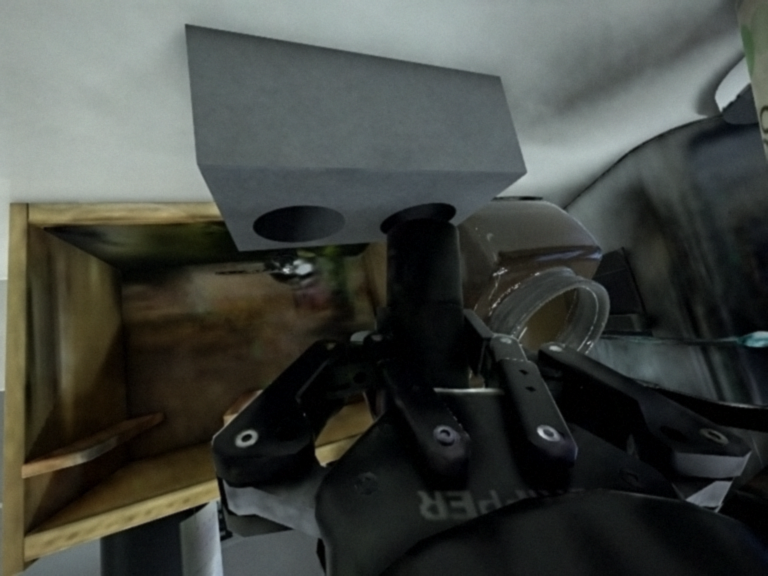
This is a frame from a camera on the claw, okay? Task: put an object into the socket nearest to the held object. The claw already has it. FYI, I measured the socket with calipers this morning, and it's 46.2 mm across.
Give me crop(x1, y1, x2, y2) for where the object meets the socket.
crop(250, 140, 500, 390)
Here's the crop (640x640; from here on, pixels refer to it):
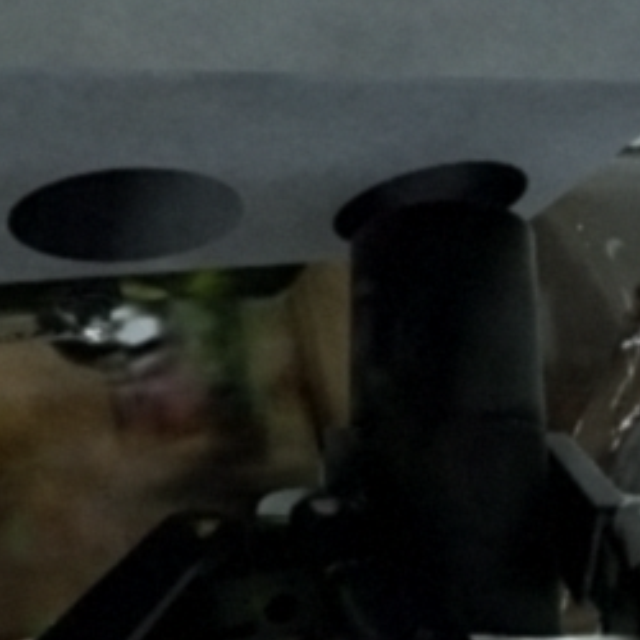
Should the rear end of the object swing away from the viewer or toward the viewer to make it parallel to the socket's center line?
away
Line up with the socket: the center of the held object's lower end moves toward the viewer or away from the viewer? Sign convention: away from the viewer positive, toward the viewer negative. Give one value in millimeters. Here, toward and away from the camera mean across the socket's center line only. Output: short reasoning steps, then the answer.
Leading end at (440, 243), socket at (429, 208)
Gap along the axis ≈ 8.0 mm
Pushed straight in, it lands at (433, 211)
Its miss has a component of 4.2 px away from the viewer
Scale that way ≈ 1.49 px/mm
Offset = 4.2 / 1.49 = 2.8 mm
Final answer: -2.8
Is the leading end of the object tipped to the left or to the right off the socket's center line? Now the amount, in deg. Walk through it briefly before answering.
Leading end at (440, 243)
50 mm back along its center line: (445, 452)
If it were straight, that would be at (484, 451)
The difference has a component of 37.4 px to the left
At about 4.53 px/mm, that's 37.4 / 4.53 = 8.3 mm
Its rear end leans asin(8.3 / 50) = 10° that way, so its leading end points to the right
Final answer: right, 10°
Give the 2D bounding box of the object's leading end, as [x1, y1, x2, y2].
[350, 198, 533, 278]
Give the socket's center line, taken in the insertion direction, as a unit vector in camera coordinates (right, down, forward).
[-0.18, -0.97, 0.16]
